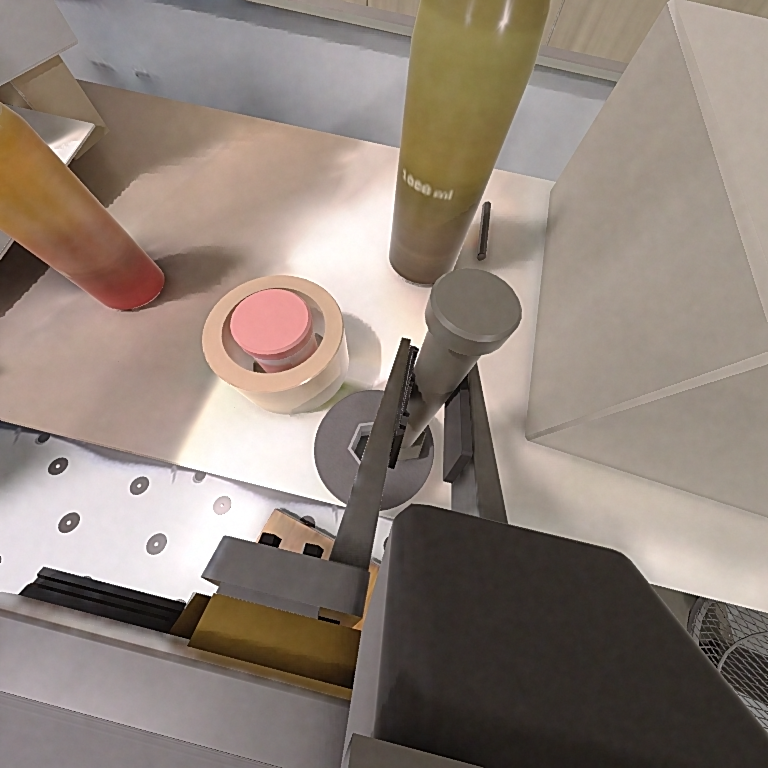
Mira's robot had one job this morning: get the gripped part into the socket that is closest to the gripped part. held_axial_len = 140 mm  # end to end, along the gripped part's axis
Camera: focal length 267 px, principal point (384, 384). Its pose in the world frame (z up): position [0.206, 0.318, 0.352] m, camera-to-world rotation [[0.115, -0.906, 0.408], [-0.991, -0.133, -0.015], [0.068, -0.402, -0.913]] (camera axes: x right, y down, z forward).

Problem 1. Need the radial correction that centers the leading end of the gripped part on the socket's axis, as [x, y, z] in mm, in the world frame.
[-4.8, 17.7, 0.0]
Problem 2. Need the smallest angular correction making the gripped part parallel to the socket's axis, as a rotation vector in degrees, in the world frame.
[-1, -1, 0]
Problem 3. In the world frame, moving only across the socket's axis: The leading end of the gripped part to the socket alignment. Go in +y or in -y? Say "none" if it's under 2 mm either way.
+y
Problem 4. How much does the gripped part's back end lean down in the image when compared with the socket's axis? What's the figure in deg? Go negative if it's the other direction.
-1
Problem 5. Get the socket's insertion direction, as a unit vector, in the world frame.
[0.00, 0.00, -1.00]
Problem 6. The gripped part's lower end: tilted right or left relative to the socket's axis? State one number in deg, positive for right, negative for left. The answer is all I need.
-1
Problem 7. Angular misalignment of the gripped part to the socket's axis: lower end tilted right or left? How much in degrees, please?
1 degree left
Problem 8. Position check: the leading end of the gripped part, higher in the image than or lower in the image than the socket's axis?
higher
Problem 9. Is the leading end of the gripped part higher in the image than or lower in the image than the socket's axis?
higher
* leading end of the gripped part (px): (401, 438)
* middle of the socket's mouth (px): (374, 444)
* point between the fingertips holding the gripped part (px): (432, 364)
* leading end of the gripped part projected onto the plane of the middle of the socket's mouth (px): (399, 441)
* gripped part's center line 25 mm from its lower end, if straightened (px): (406, 429)
